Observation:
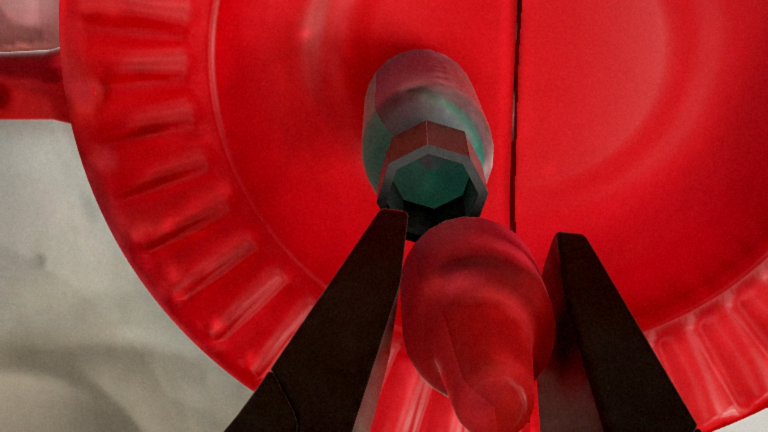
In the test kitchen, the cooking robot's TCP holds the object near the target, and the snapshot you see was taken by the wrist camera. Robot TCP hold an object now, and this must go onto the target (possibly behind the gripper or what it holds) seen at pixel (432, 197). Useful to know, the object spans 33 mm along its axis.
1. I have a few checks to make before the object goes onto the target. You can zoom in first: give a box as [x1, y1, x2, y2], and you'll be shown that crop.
[310, 22, 720, 432]
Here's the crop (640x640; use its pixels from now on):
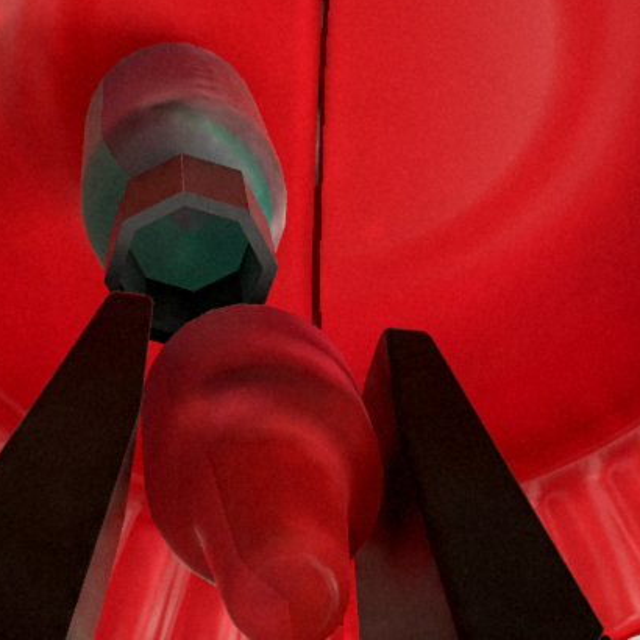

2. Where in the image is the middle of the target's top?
(191, 273)

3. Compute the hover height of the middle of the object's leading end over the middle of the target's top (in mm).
9 mm

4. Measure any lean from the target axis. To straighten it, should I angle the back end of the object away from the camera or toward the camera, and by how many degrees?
Away from the camera, 4 degrees

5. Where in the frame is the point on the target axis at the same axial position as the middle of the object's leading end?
(193, 307)

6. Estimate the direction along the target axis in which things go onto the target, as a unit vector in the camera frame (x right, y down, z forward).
[0.03, -0.38, 0.92]

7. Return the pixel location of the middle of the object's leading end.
(248, 409)

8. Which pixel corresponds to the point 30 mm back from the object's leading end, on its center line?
(268, 572)

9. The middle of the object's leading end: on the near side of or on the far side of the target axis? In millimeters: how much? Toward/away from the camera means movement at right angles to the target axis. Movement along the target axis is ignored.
Far side, 11 mm

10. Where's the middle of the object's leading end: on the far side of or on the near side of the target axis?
Far side

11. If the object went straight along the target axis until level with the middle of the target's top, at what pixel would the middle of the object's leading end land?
(243, 370)

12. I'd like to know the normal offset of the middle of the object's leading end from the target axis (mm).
12 mm
